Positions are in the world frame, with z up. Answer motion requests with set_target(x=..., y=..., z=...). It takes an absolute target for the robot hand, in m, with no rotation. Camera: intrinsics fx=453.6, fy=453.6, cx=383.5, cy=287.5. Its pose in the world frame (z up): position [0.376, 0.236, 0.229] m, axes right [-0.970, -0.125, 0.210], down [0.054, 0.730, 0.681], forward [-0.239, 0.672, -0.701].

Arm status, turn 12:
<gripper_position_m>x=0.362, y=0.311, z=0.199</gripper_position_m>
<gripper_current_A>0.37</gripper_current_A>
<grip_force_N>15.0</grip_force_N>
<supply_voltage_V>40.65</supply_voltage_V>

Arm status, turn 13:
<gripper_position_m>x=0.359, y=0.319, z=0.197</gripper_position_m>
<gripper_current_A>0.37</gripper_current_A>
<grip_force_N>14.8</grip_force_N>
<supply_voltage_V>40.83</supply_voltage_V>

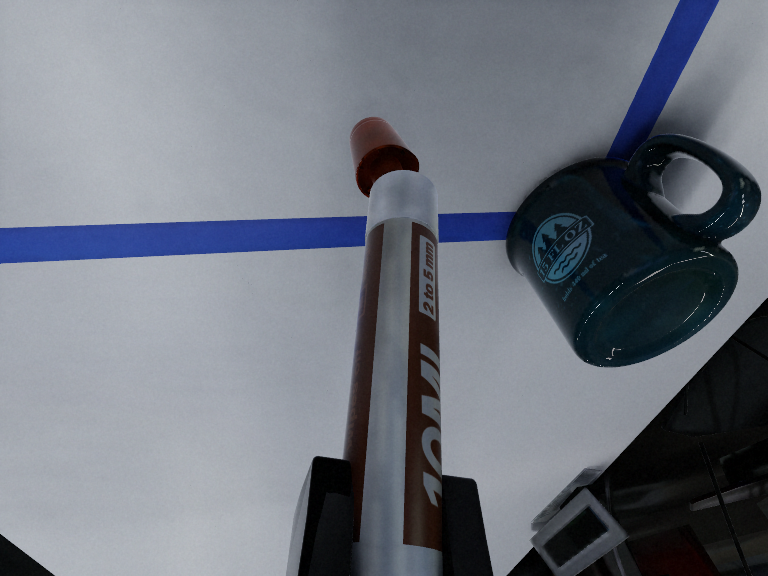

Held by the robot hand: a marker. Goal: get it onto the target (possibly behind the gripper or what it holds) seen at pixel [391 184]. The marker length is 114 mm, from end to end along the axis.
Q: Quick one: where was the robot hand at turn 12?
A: x=0.362, y=0.311, z=0.199

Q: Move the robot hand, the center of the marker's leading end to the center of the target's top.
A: set_target(x=0.360, y=0.321, z=0.187)

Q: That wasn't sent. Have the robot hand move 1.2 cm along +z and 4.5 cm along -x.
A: set_target(x=0.314, y=0.319, z=0.209)
